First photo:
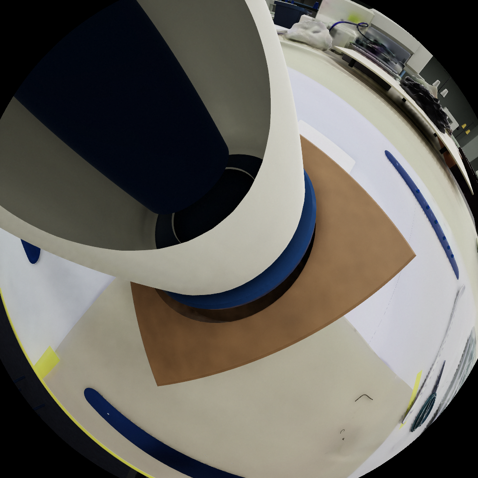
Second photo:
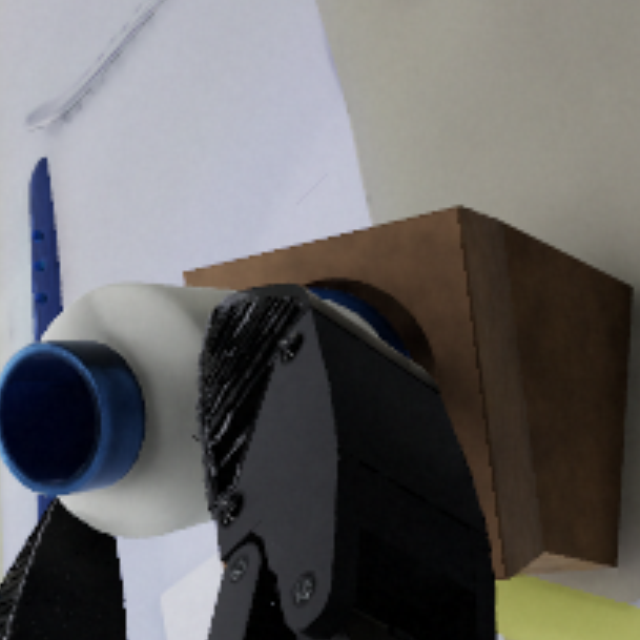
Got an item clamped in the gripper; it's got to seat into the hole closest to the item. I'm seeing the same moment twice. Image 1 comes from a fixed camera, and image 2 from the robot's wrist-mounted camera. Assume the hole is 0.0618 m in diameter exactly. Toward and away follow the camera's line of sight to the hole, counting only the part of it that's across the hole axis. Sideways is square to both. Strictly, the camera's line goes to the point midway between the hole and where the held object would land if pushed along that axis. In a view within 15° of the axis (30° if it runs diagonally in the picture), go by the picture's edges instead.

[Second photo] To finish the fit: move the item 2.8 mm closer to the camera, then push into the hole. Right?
Yes. It's already straight, so go ahead.
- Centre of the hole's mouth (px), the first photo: [215, 222]
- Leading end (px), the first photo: [218, 212]
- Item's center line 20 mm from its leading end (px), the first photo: [182, 170]
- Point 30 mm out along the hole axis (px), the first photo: [153, 158]
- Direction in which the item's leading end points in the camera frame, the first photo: [0.33, 0.38, 0.86]
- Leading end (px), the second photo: [319, 392]
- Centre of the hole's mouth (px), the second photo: [332, 389]
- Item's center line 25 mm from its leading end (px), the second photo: [276, 397]
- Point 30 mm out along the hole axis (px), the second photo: [281, 394]
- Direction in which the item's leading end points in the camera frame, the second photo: [0.53, -0.09, 0.84]
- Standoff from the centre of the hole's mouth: 2.7 mm
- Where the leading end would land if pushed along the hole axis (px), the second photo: [324, 392]
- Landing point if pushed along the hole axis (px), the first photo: [221, 216]
